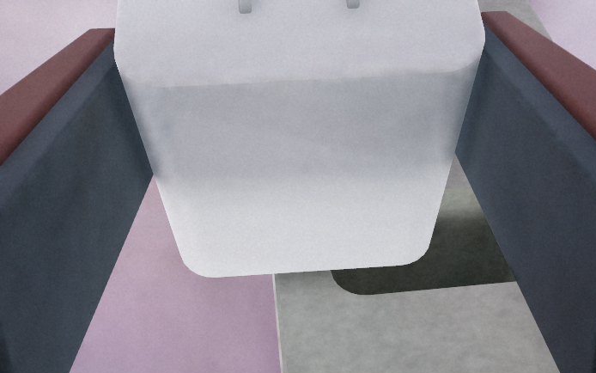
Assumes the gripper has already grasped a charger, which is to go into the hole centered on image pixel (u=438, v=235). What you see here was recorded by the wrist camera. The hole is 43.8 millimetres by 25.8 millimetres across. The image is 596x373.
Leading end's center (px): [304, 210]
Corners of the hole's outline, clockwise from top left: [319, 199], [527, 182], [570, 276], [335, 298]
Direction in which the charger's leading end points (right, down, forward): [-0.02, 0.51, 0.86]
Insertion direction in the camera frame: [-0.01, 0.71, 0.70]
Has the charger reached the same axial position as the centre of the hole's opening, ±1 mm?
No
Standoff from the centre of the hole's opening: 13 mm
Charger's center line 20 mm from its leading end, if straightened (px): [301, 120]
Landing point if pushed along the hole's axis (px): [305, 257]
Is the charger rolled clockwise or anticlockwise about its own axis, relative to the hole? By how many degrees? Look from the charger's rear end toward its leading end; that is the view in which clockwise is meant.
2° clockwise
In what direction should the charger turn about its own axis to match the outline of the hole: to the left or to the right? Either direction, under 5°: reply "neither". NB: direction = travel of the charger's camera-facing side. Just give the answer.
neither
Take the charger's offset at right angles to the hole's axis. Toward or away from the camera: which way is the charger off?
Toward the camera
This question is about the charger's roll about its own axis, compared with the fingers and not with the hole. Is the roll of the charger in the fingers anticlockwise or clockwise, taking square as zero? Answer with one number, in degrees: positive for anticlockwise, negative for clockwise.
2
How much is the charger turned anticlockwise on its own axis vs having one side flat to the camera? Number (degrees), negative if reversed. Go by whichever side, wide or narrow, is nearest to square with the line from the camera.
2
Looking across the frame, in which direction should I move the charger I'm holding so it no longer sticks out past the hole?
To the right.
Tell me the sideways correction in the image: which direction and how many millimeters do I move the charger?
Right, 25 mm
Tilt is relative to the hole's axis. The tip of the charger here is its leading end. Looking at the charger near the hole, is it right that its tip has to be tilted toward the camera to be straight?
Yes
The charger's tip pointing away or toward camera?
away
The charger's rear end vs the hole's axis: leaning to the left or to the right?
Right
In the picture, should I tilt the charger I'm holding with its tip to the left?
No
